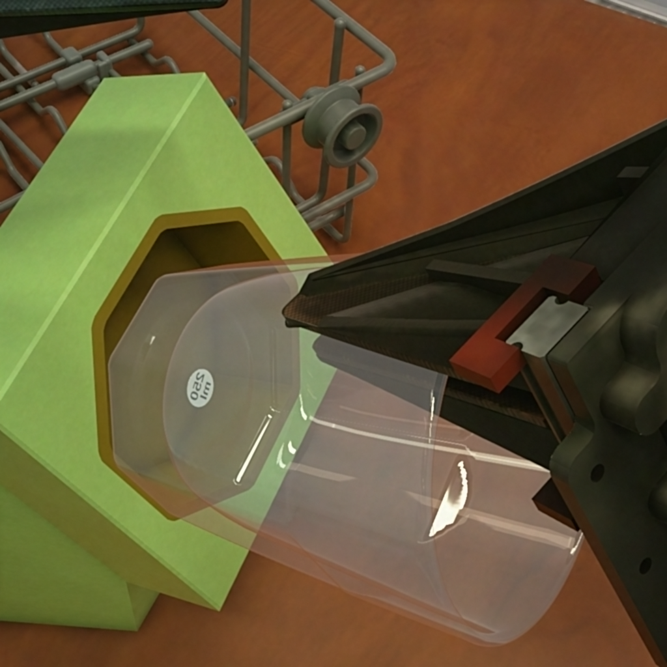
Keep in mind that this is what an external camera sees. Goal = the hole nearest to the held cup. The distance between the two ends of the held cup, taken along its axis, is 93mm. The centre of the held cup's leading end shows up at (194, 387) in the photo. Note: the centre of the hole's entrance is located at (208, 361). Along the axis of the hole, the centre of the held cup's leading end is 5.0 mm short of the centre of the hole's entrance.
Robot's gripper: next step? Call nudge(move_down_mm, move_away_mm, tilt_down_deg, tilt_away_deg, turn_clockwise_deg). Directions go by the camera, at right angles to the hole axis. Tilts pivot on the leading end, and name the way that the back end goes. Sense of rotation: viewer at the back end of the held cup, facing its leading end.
nudge(-7.1, 9.2, 0, 0, 0)
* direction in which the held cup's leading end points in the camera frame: [-0.81, -0.09, 0.58]
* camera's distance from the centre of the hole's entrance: 29.1 cm
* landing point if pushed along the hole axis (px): (180, 384)
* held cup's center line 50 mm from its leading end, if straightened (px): (358, 413)
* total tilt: 0°
